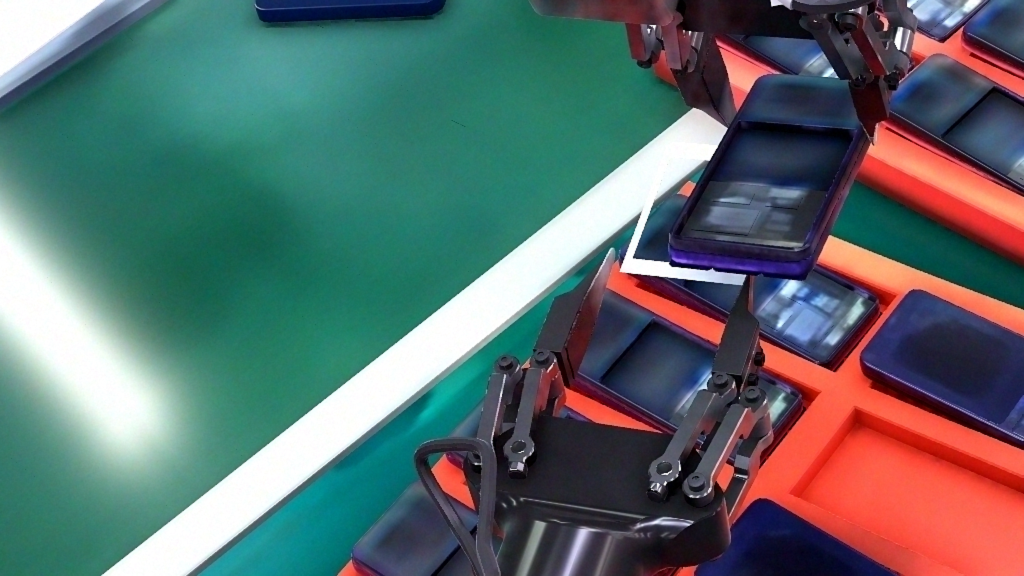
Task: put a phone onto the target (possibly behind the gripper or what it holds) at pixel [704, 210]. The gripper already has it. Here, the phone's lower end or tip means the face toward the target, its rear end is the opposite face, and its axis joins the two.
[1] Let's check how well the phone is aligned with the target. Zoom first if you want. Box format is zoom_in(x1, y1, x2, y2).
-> zoom_in(464, 0, 1024, 560)
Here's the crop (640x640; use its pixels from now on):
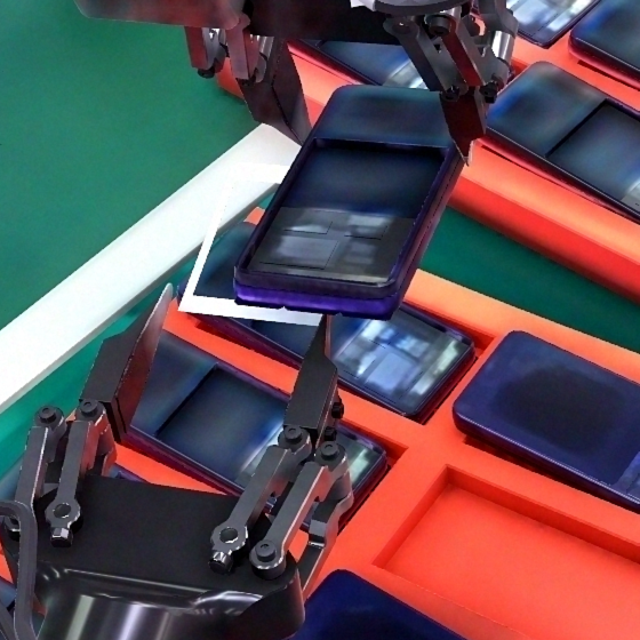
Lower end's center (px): (364,208)
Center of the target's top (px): (274,240)
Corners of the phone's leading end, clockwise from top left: (339,110), (486,121), (394,323), (229,305)
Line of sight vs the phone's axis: 59 degrees
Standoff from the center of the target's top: 15.6 mm
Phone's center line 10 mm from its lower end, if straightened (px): (361,187)
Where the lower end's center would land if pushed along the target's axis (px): (368,241)
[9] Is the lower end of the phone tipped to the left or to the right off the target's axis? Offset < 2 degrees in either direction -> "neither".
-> Left
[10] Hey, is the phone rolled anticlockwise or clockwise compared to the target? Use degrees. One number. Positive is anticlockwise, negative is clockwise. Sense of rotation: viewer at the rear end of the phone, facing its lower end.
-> -1
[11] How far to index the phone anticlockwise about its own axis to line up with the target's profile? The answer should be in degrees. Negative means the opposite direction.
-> +1
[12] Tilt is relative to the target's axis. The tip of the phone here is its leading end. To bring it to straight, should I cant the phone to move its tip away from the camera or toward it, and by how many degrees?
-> Tip away from the camera, 13°
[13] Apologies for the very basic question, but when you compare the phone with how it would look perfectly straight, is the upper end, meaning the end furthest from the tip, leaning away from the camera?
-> Yes
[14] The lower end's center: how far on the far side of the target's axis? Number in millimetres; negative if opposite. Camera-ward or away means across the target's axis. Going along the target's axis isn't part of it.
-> -7.6
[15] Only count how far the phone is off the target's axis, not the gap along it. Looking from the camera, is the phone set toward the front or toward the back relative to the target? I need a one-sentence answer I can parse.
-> It is set toward the front.
